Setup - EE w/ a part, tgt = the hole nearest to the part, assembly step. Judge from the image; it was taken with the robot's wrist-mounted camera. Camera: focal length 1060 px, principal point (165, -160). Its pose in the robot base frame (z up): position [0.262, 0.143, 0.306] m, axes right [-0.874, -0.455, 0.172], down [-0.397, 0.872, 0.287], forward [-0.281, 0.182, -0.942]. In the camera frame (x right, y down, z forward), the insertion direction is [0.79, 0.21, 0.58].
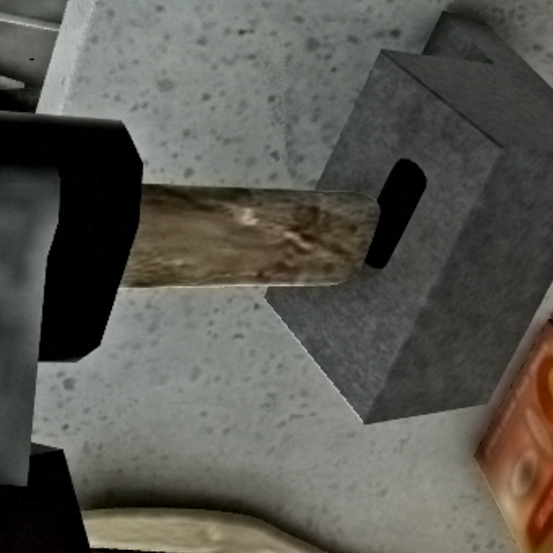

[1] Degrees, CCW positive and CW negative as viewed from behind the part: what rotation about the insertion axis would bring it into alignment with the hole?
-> -7°

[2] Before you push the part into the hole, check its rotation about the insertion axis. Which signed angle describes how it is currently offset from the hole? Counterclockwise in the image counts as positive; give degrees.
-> +7°

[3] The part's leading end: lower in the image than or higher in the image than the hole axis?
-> Lower

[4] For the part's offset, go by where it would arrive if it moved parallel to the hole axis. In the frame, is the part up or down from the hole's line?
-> It's down from the line in the frame.

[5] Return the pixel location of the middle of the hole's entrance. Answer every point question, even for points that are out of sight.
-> (390, 213)

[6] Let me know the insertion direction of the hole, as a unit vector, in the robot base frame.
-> [-0.93, -0.07, -0.36]

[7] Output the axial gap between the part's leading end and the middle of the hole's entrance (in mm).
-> 2.2

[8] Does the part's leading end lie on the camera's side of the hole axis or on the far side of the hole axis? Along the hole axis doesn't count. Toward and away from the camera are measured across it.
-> Far side

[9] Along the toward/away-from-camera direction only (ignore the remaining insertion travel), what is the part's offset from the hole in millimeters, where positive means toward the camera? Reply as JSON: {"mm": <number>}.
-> {"mm": -6.4}

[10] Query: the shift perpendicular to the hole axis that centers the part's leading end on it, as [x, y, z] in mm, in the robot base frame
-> [0.2, -8.6, 1.1]

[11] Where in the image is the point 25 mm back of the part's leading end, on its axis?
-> (301, 237)

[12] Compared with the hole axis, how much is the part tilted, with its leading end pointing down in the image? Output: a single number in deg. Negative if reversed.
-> +1

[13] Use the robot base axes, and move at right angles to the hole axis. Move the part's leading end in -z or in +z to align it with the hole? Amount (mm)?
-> 1.1 mm +z

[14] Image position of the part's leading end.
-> (368, 238)

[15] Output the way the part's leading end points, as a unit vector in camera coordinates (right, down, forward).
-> [0.78, 0.22, 0.58]

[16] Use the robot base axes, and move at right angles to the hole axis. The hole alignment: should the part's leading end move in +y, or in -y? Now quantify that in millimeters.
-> 8.6 mm -y

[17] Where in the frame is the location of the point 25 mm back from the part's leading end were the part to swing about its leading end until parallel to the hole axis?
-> (301, 239)

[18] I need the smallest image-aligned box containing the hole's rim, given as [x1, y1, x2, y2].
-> [358, 158, 426, 268]

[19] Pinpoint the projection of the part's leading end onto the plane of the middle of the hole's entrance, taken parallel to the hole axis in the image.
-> (374, 237)
